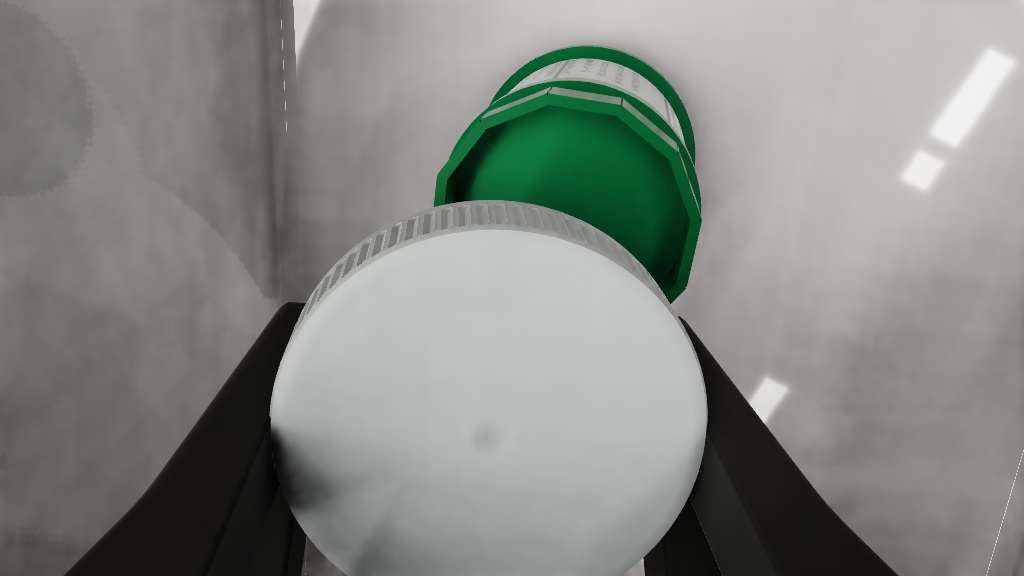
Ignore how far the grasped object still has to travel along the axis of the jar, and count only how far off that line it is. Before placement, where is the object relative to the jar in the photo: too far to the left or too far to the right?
It's too far to the left.
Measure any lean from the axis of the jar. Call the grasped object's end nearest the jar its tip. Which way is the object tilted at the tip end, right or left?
Left
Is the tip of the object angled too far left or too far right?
Too far left
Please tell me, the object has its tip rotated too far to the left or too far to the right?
Too far to the left.
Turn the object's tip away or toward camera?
toward
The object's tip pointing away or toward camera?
away
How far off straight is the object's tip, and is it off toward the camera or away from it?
5.1°, away from the camera
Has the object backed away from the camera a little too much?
Yes
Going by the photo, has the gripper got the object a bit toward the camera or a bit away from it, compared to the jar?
A bit away from the camera, 10.1 mm.
